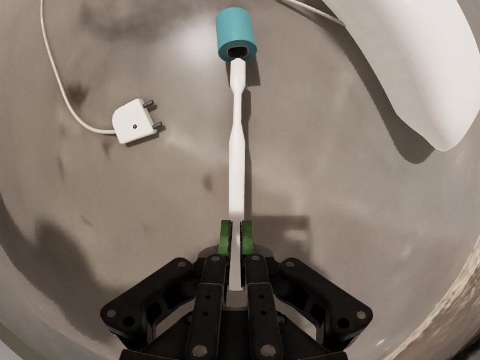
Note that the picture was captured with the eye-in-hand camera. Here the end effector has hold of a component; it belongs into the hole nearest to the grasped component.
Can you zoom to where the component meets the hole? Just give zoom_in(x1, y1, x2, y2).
zoom_in(180, 10, 280, 110)
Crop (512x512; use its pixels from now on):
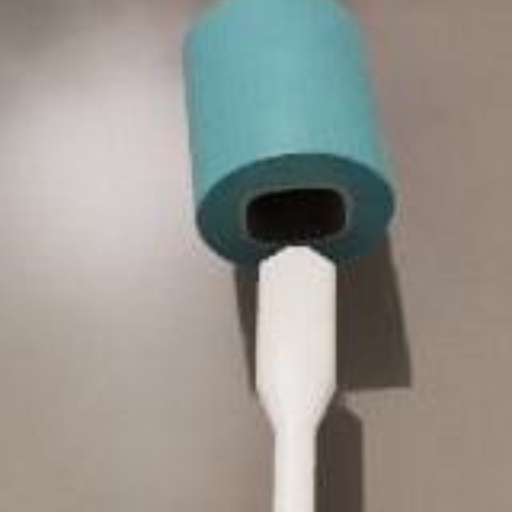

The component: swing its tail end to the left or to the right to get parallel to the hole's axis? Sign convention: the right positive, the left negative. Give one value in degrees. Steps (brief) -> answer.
Leading end at (297, 252)
30 mm back along its center line: (295, 420)
If it were straight, that would be at (318, 408)
The difference has a component of 24.9 px to the left
At about 6.72 px/mm, that's 24.9 / 6.72 = 3.7 mm
Its tail end leans asin(3.7 / 30) = 7° that way, so its leading end points to the right
So: 7

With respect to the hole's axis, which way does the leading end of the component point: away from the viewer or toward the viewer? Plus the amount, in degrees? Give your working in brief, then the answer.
If it were straight, the component would be seen about 53° from end-on
It's seen about 60° from end-on
Its tail end leans 60 - 53 = 7° away from the viewer, so its leading end points toward the viewer
So: 7 degrees toward

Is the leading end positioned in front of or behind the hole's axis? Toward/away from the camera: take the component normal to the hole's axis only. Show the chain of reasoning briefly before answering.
Leading end at (297, 252), hole at (296, 216)
Gap along the axis ≈ 2.0 mm
Pushed straight in, it lands at (296, 242)
Its miss has a component of 26.6 px away from the viewer
Scale that way ≈ 3.77 px/mm
Offset = 26.6 / 3.77 = 7.1 mm
So: Behind
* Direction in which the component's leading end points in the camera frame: [0.01, -1.00, -0.04]
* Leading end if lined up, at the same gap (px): (297, 225)
